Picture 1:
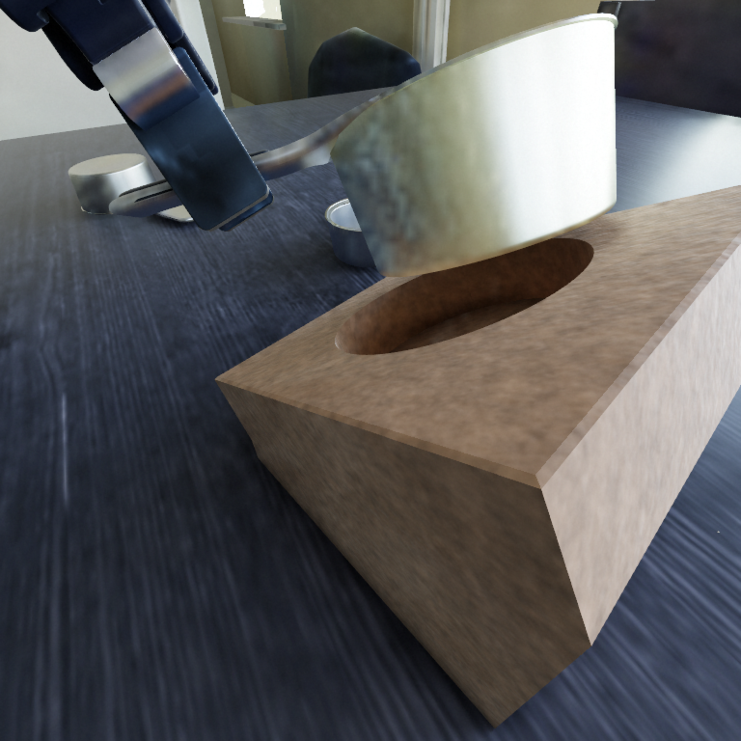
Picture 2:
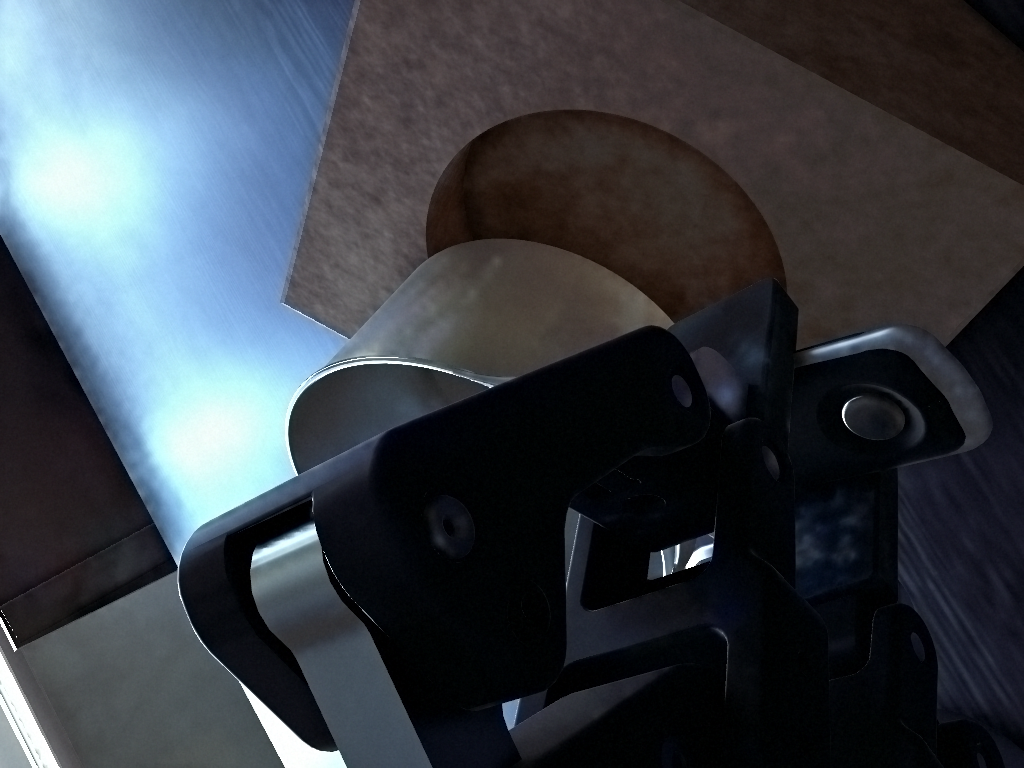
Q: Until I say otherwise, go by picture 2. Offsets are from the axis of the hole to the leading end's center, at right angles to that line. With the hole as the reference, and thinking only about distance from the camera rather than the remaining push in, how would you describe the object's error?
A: Further from the camera than the target
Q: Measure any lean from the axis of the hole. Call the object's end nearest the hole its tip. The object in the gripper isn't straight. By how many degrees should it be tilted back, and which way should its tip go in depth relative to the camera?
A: 5°, tip away from the camera
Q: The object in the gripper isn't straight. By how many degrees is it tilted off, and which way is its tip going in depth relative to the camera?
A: 5°, tip toward the camera
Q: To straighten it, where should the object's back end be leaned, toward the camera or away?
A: It should be leaned toward the camera.
